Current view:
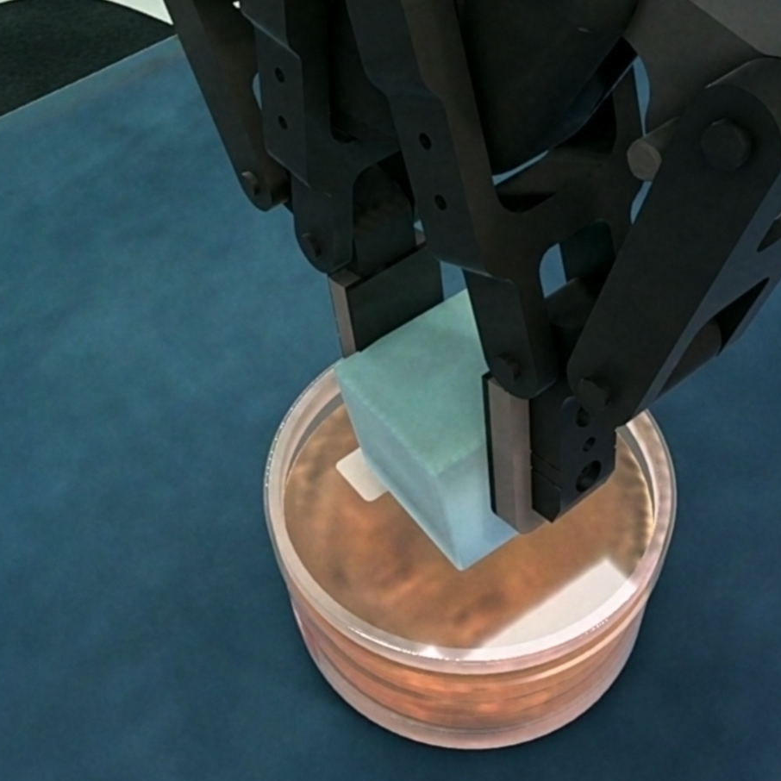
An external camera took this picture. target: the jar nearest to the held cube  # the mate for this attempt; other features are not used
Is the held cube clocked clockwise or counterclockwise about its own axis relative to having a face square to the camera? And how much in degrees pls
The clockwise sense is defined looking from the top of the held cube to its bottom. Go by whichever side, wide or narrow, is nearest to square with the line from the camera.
Counterclockwise, 26°
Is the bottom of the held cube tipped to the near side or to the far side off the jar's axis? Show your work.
Bottom at (482,470)
30 mm back along its center line: (459,370)
If it were straight, that would be at (484,379)
The difference has a component of 10.1 px to the far side
At about 4.16 px/mm, that's 10.1 / 4.16 = 2.4 mm
Its top leans asin(2.4 / 30) = 5° that way, so its bottom points to the near side
Answer: Near side
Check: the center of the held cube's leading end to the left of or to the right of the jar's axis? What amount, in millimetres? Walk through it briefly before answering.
Bottom at (482,470), jar at (465,471)
Gap along the axis ≈ 7.9 mm
Pushed straight on, it lands at (481,490)
Its miss has a component of 16.6 px right
Scale that way ≈ 4.69 px/mm
Offset = 16.6 / 4.69 = 3.5 mm
Answer: Right, 3.5 mm
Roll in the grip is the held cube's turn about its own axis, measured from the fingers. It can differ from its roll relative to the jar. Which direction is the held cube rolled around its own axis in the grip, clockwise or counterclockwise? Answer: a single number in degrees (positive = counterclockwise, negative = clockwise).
-8
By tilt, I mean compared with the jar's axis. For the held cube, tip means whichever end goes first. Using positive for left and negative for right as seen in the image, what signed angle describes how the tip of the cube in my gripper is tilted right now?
-9°
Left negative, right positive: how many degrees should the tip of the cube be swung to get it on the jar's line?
-9°
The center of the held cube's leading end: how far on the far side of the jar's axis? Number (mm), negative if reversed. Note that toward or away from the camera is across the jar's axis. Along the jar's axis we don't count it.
-4.9
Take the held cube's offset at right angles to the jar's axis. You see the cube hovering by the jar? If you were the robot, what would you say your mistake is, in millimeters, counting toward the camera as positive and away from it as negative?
+4.9 mm
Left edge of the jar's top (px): (264,466)
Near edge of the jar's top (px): (461,664)
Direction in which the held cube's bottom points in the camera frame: [0.23, 0.68, 0.70]
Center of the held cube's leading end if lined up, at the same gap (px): (465,450)
